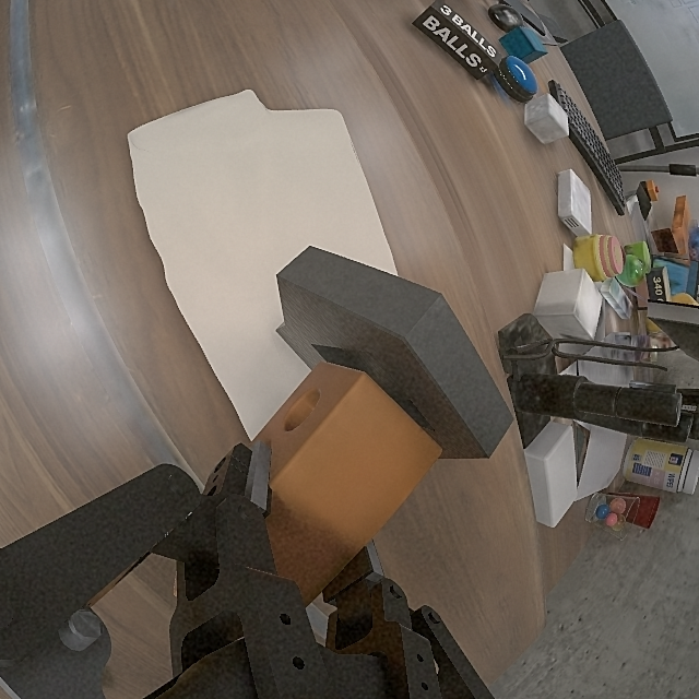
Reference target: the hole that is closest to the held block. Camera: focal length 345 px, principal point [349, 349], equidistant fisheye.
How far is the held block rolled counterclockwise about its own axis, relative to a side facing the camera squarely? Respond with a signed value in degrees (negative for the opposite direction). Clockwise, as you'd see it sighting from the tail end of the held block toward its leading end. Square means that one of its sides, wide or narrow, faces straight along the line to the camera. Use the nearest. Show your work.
Across its leading end, its midline runs from [338, 364] to [408, 431]
Square to the camera, that would run from [335, 365] to [416, 434]
So it's rolled about 25° clockwise
So: -25

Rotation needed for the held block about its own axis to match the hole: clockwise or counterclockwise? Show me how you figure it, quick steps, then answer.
Across its leading end, its midline runs from [338, 364] to [408, 431]
Matched to the hole, that would run from [341, 364] to [405, 430]
So it's rolled about 7° counterclockwise
So: Clockwise

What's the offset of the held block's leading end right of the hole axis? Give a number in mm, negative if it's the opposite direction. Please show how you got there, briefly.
Leading end at [376, 400], hole at [367, 384]
Gap along the axis ≈ 5.6 mm
Pushed straight in, it lands at [385, 389]
Its miss has a component of 16.6 px right
Scale that way ≈ 2.46 px/mm
Offset = 16.6 / 2.46 = 6.7 mm
So: 6.7

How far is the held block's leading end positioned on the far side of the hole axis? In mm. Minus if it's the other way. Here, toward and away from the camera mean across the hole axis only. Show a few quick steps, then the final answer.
Leading end at [376, 400], hole at [367, 384]
Gap along the axis ≈ 5.6 mm
Pushed straight in, it lands at [385, 389]
Its miss has a component of 7.4 px toward the camera
Scale that way ≈ 0.65 px/mm
Offset = 7.4 / 0.65 = 11.4 mm
So: -11.4

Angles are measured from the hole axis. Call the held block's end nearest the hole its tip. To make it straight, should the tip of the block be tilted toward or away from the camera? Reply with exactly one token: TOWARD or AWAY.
AWAY

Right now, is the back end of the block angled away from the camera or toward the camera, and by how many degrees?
Away from the camera, 5 degrees
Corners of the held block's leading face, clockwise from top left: [320, 359], [366, 370], [445, 450], [382, 418]
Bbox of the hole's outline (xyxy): [310, 343, 435, 431]
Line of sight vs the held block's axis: 82 degrees
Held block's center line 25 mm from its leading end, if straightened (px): [333, 449]
